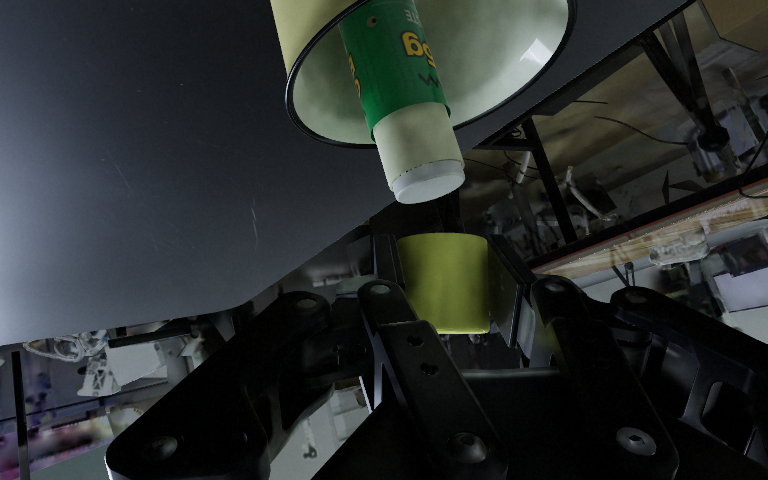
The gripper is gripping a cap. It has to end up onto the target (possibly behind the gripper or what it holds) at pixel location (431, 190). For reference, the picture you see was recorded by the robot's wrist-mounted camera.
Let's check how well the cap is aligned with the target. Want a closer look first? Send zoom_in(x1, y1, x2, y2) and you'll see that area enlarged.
zoom_in(300, 140, 530, 370)
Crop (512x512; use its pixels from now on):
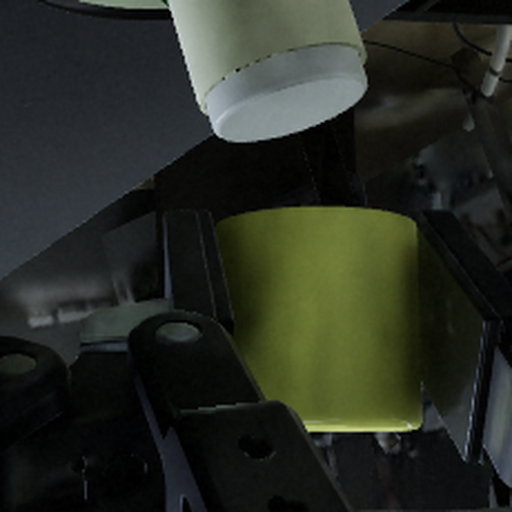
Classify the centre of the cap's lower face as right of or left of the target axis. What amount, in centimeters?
0.19 cm left
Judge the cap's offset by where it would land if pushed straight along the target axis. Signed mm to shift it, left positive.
-1.9 mm
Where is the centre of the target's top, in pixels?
(291, 112)
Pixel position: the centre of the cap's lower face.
(314, 228)
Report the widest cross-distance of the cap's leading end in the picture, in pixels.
202
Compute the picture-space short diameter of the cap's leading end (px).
41
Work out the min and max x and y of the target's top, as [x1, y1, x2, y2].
[215, 76, 369, 143]
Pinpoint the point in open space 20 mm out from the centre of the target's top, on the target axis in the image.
(329, 233)
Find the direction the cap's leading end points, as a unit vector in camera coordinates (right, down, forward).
[0.01, -0.98, 0.21]
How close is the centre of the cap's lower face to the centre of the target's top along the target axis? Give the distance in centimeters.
1.86 cm
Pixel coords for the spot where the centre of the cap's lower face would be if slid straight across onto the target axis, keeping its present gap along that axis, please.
(326, 224)
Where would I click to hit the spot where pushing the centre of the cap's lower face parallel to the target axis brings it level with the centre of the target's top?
(279, 115)
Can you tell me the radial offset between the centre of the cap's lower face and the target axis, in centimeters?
0.20
